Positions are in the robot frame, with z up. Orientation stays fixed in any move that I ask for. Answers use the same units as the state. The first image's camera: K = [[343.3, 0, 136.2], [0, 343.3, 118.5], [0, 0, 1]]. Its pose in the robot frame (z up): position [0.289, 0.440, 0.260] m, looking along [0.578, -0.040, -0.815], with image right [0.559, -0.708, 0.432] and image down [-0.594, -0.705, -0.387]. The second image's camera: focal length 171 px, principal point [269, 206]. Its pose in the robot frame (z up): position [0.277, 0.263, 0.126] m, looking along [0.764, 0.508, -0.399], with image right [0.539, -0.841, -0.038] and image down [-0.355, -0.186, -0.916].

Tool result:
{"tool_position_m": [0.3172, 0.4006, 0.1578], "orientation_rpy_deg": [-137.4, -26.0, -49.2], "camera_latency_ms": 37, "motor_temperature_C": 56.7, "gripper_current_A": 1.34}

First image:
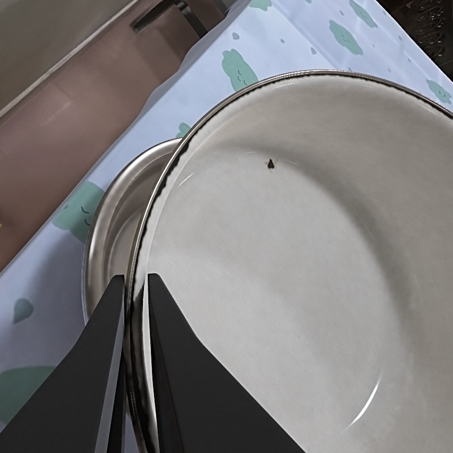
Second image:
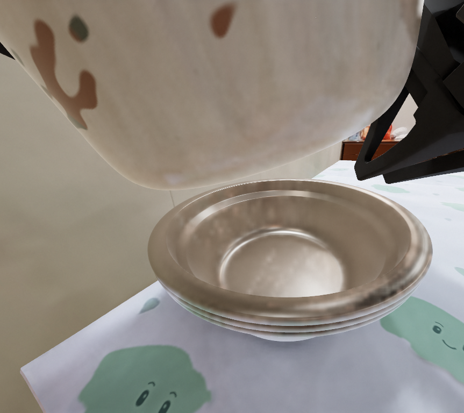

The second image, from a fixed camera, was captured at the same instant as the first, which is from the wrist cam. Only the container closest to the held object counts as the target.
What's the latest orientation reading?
[-137.4, -26.0, -49.2]

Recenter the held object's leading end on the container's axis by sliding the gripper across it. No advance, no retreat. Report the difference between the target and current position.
[0.0144, -0.0058, 0.0000]
